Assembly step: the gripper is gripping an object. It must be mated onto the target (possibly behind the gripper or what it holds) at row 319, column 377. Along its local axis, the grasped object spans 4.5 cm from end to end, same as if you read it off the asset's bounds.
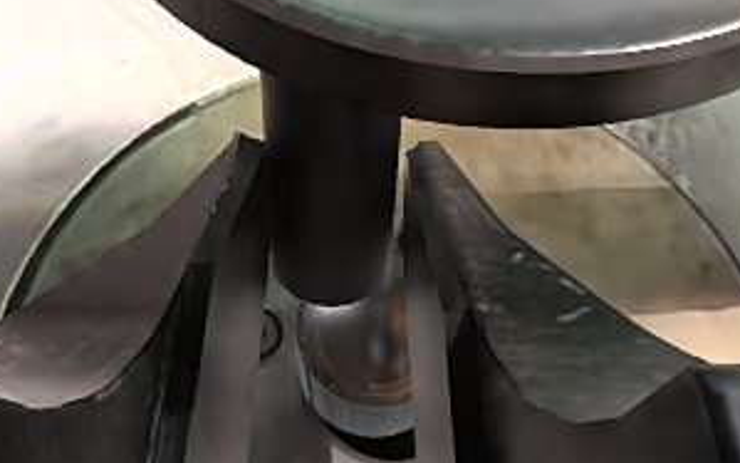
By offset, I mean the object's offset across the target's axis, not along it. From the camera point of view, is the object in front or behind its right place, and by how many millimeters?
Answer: Behind, 7 mm
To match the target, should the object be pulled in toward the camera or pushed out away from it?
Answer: Pulled in
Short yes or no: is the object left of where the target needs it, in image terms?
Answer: Yes
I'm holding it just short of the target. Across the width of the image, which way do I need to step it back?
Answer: To the right.
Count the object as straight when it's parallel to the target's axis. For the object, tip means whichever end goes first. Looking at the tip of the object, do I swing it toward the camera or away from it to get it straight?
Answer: Away
